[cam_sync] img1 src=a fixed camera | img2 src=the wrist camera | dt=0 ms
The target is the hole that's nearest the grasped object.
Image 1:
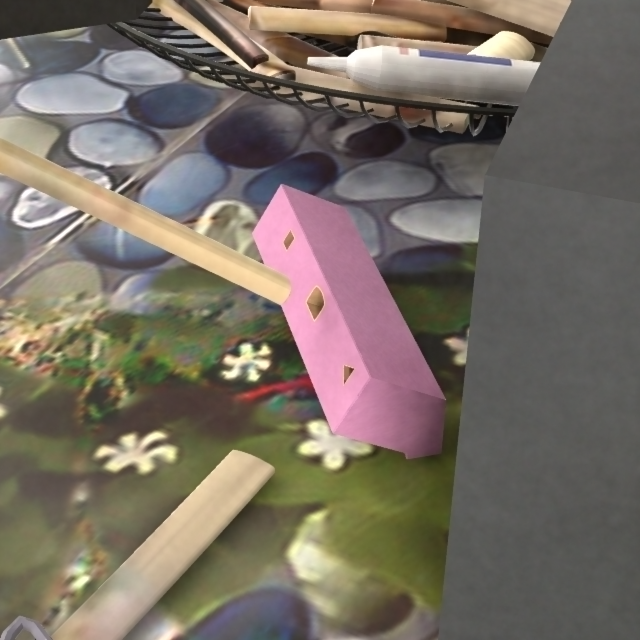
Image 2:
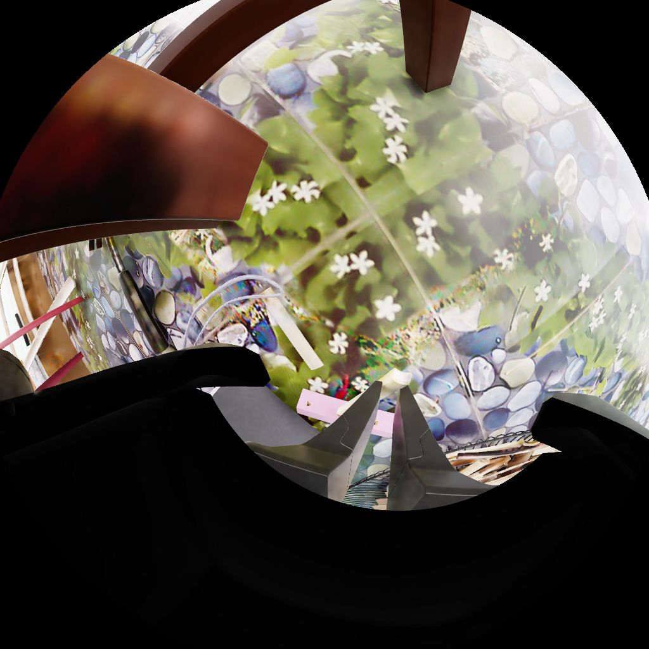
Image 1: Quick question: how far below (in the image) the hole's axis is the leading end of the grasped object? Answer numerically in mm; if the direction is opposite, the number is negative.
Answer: -0.6

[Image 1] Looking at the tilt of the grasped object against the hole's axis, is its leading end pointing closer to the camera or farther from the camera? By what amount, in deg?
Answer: 3 degrees closer

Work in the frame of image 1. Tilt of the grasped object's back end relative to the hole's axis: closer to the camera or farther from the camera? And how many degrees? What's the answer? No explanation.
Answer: 3 degrees farther

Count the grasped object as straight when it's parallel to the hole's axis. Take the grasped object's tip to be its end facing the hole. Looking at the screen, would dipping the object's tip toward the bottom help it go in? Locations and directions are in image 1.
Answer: No

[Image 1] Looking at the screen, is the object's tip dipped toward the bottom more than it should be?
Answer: Yes

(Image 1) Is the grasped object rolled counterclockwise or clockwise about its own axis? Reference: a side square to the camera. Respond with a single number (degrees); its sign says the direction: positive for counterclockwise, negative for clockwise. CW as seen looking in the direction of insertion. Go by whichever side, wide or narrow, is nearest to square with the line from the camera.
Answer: -25

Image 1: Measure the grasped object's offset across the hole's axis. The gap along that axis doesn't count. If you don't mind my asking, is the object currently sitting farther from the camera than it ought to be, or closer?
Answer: closer

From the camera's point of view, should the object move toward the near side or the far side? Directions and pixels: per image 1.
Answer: Toward the far side.

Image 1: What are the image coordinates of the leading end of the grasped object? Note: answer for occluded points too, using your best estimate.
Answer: (286, 290)

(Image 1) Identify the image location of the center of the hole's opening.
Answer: (316, 302)

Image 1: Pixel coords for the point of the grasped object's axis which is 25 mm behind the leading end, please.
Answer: (218, 257)

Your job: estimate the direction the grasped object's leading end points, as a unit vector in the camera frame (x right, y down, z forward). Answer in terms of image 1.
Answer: [0.81, 0.38, 0.44]

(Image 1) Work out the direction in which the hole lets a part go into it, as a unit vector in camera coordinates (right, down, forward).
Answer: [0.83, 0.27, 0.48]

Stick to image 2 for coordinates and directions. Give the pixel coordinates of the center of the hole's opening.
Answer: (342, 414)

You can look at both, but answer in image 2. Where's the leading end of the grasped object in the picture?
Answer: (341, 412)

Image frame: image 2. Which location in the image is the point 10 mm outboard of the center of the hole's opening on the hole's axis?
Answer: (343, 412)

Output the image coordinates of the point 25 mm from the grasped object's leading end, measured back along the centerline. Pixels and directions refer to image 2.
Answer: (347, 409)

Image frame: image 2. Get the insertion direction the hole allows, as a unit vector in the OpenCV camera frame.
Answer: [-0.06, 0.55, 0.83]

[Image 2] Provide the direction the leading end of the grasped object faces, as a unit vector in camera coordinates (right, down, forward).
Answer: [-0.14, 0.46, 0.88]

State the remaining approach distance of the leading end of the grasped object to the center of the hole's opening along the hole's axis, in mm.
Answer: 12.6 mm

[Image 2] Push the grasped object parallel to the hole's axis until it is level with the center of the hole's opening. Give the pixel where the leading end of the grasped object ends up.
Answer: (340, 415)

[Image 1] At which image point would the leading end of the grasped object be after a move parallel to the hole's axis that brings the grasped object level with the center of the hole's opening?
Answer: (319, 301)

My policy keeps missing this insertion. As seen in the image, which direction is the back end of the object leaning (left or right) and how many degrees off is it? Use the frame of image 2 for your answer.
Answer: Right, 4 degrees

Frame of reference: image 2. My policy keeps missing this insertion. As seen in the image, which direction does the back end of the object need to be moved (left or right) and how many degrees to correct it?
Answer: Left, 4 degrees
